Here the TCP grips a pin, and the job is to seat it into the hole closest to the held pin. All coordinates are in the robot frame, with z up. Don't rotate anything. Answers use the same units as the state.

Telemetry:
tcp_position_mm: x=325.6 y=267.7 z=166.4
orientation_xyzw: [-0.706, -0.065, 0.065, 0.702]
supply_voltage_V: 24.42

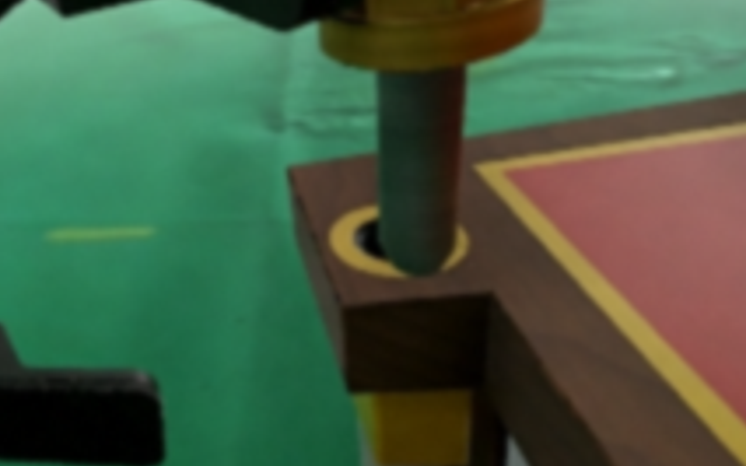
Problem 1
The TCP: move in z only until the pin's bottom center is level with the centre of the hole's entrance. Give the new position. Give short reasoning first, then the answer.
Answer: Now at x=325.6 y=267.7 z=166.4
Move by x=0.0 y=0.0 z=-4.6
x: 325.6 + 0.0 = 325.6
y: 267.7 + 0.0 = 267.7
z: 166.4 - 4.6 = 161.8
Answer: x=325.6 y=267.7 z=161.8
